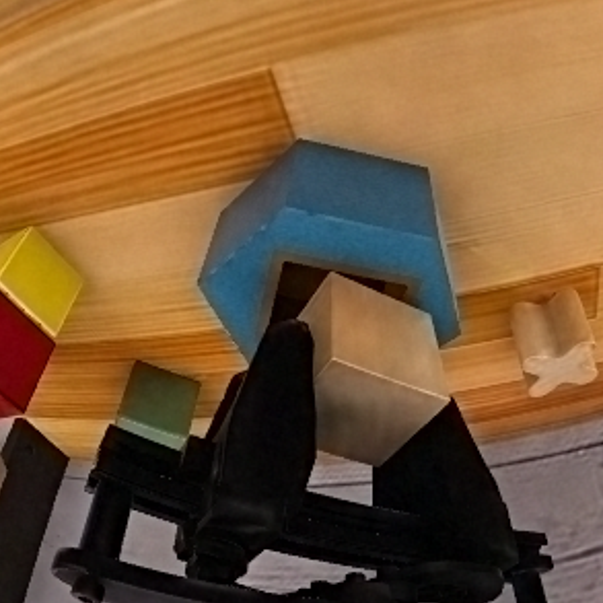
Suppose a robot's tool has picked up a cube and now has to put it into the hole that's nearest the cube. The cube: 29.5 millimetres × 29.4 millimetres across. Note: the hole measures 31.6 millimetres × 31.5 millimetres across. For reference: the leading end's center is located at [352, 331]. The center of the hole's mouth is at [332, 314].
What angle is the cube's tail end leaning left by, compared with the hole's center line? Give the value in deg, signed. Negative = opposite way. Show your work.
Leading end at [352, 331]
20 mm back along its center line: [355, 388]
If it were straight, that would be at [350, 395]
The difference has a component of 5.1 px right
At about 4.32 px/mm, that's 5.1 / 4.32 = 1.2 mm
Its tail end leans asin(1.2 / 20) = 3° that way, so its leading end points left
Answer: -3

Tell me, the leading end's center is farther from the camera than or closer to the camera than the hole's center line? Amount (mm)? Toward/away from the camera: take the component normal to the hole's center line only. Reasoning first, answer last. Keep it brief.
Leading end at [352, 331], hole at [332, 314]
Gap along the axis ≈ 4.6 mm
Pushed straight in, it lands at [352, 318]
Its miss has a component of 2.5 px farther from the camera
Scale that way ≈ 2.48 px/mm
Offset = 2.5 / 2.48 = 1.0 mm
Answer: farther, 1.0 mm

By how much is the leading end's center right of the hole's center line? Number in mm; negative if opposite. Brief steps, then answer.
Leading end at [352, 331], hole at [332, 314]
Gap along the axis ≈ 4.6 mm
Pushed straight in, it lands at [352, 318]
Its miss has a component of 20.2 px right
Scale that way ≈ 3.8 px/mm
Offset = 20.2 / 3.8 = 5.3 mm
Answer: 5.3

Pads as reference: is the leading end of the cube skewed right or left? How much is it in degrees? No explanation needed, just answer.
0°

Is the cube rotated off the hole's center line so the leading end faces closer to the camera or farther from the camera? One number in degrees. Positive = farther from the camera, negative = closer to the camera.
8

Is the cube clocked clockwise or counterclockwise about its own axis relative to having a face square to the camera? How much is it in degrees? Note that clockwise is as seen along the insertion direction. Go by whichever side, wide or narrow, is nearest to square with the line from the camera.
clockwise, 33°

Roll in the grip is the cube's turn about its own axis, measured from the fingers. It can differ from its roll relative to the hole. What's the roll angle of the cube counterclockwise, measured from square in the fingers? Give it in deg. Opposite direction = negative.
-1

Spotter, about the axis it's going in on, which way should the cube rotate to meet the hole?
Counterclockwise
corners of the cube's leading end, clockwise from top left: [330, 269], [431, 313], [370, 382], [275, 346]
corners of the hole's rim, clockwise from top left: [283, 260], [408, 285], [373, 358], [265, 339]
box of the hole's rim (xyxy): [265, 260, 408, 358]
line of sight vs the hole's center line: 49°
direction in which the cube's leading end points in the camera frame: [-0.04, -0.43, 0.90]
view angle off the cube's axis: 43°
